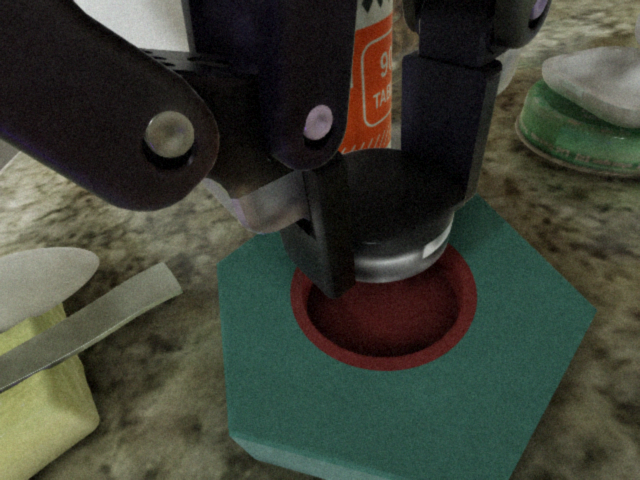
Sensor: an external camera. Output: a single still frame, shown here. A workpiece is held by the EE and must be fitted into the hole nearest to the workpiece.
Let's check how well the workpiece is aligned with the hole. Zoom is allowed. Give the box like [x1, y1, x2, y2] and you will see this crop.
[260, 160, 540, 440]
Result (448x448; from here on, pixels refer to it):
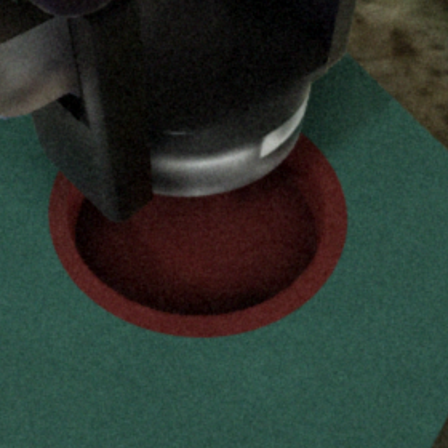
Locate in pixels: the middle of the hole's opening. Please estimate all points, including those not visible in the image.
[190, 195]
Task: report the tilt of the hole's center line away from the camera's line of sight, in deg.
37
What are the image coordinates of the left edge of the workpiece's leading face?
[74, 109]
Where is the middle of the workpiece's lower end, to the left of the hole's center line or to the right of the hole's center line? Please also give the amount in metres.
0.001 m left
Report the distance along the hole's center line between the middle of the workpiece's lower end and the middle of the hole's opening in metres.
0.006 m
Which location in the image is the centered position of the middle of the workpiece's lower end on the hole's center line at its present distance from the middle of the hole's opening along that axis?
[190, 171]
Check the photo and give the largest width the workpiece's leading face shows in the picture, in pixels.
229
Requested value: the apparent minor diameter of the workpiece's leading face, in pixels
159
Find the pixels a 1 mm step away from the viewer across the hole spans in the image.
4.8
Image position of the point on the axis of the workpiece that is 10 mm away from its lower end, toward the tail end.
[184, 64]
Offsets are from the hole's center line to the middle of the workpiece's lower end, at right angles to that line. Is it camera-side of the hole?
No.
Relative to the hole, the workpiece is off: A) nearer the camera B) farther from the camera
B
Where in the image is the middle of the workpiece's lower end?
[184, 107]
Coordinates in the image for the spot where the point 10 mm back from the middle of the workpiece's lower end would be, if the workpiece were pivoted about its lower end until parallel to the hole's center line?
[183, 64]
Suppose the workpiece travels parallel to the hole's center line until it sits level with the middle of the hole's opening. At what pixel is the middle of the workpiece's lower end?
[185, 132]
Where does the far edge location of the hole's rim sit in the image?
[188, 108]
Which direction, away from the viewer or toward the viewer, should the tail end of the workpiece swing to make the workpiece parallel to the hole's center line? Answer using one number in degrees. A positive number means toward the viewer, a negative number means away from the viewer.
-1
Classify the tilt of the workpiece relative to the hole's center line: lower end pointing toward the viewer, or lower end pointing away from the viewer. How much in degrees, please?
1 deg away
